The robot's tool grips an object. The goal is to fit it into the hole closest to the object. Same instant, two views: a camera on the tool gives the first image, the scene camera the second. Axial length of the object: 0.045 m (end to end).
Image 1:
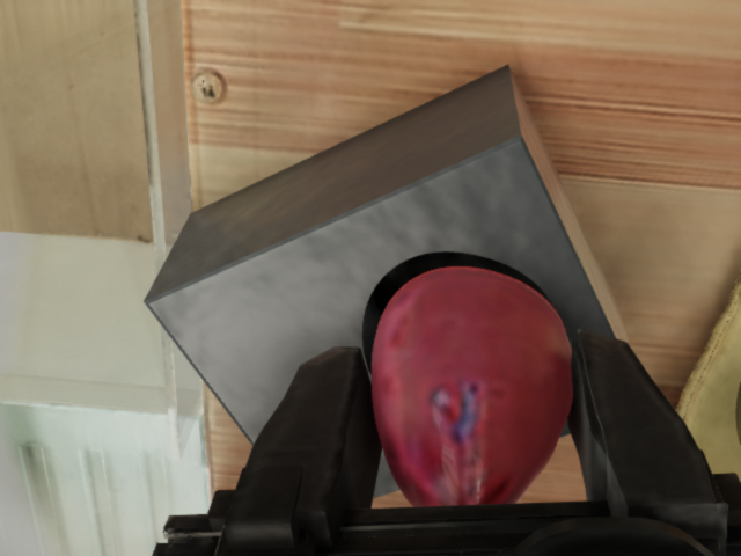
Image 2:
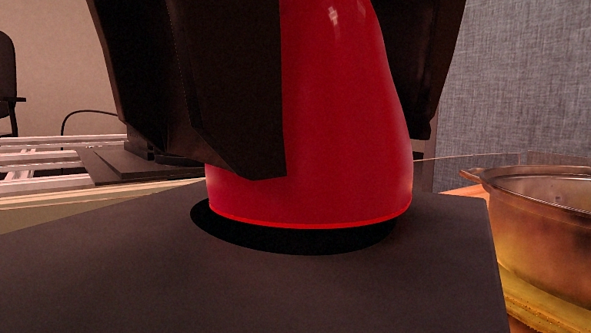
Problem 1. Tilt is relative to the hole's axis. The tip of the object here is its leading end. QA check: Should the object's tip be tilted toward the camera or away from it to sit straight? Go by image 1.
The tip should be tilted 4° toward the camera.
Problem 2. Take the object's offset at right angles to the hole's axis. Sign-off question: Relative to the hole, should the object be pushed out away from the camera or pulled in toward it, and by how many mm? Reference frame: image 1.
In toward the camera, 2.3 mm
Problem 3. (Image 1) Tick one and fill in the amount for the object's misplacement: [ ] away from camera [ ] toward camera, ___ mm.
Away from camera, 2.3 mm
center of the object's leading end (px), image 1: (465, 356)
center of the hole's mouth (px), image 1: (455, 340)
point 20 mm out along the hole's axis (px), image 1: (456, 400)
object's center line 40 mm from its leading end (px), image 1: (466, 480)
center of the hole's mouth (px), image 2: (297, 210)
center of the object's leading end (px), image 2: (312, 198)
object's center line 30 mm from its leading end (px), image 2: (306, 42)
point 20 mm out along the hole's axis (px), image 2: (298, 110)
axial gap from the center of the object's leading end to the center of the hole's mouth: 2.7 mm
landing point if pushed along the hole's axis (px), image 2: (312, 211)
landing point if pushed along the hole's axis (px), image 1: (464, 349)
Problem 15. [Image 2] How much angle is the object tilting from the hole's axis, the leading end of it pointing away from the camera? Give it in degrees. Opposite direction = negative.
-3
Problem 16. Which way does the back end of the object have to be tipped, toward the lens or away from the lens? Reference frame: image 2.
Toward the lens
